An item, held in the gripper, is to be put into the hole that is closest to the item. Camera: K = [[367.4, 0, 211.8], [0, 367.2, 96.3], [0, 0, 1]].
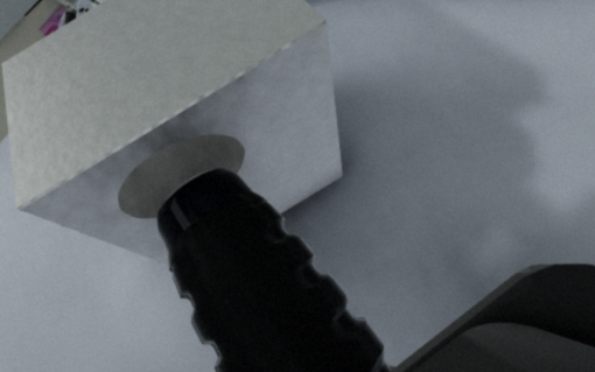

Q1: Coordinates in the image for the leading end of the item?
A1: x=189, y=188
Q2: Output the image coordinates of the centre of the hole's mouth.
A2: x=184, y=179
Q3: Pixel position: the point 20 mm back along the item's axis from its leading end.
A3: x=228, y=247
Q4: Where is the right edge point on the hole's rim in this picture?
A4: x=244, y=151
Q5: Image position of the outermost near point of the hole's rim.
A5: x=169, y=145
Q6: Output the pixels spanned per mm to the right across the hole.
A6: 3.5
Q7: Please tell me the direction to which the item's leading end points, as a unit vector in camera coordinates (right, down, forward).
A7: [-0.55, -0.68, 0.48]
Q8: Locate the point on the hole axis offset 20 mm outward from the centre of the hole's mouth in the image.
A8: x=213, y=243
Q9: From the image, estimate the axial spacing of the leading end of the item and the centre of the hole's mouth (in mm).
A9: 1.3
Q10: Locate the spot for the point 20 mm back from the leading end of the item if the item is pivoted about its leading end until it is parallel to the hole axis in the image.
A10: x=218, y=251
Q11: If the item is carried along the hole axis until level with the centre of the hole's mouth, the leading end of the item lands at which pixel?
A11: x=188, y=184
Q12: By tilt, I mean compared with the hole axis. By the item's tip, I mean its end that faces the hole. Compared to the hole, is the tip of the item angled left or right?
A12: Left.
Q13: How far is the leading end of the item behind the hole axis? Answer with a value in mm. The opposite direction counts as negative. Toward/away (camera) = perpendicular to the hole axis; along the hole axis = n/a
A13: 3.5
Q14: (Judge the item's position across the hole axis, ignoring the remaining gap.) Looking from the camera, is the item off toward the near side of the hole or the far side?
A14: Far side
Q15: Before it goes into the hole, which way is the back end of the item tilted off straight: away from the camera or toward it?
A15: The back end is tilted 7° away from the camera.
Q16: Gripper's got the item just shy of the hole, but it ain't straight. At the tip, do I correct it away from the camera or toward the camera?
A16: Away
